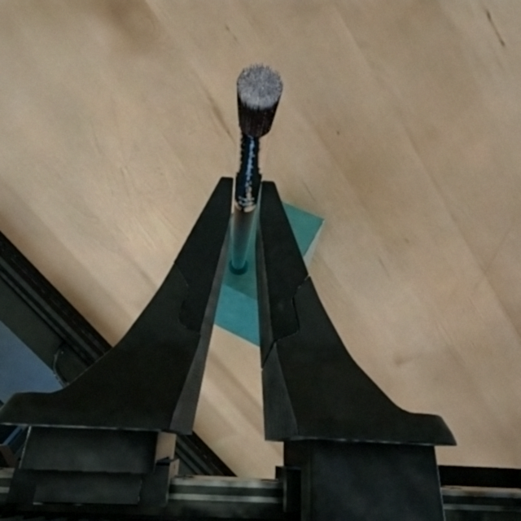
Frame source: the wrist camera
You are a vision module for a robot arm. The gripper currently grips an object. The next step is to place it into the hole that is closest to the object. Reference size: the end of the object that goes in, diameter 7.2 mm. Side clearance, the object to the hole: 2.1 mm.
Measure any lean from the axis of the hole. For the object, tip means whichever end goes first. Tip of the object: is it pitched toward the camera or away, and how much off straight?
Away, 21°
